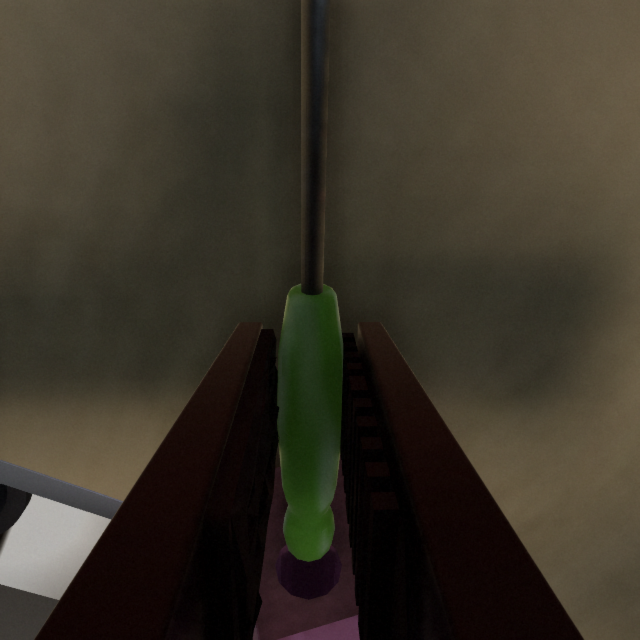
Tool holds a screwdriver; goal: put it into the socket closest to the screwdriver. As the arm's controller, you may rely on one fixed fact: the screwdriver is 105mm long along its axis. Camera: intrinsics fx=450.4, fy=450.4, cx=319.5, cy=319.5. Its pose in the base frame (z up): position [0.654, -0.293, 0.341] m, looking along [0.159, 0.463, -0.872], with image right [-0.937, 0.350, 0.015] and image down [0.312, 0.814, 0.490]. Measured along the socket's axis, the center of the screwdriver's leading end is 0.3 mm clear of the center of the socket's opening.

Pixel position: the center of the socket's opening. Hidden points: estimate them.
(308, 565)
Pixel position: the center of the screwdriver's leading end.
(308, 542)
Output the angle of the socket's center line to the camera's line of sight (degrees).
32.1 degrees
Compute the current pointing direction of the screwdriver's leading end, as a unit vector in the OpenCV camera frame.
[-0.02, 0.88, 0.48]
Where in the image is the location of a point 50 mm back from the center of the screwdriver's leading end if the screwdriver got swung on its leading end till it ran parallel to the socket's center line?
(316, 328)
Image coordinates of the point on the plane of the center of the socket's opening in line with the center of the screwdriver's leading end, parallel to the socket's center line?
(308, 543)
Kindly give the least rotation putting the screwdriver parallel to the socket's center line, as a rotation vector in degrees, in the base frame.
[0, 0, -1]
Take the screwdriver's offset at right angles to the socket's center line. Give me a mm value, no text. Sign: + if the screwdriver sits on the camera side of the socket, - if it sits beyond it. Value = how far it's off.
-4.6
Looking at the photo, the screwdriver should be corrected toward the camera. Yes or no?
Yes
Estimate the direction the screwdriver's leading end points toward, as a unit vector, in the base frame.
[0.37, 0.93, 0.01]
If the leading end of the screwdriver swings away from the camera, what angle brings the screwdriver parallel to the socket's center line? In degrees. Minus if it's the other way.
0.4
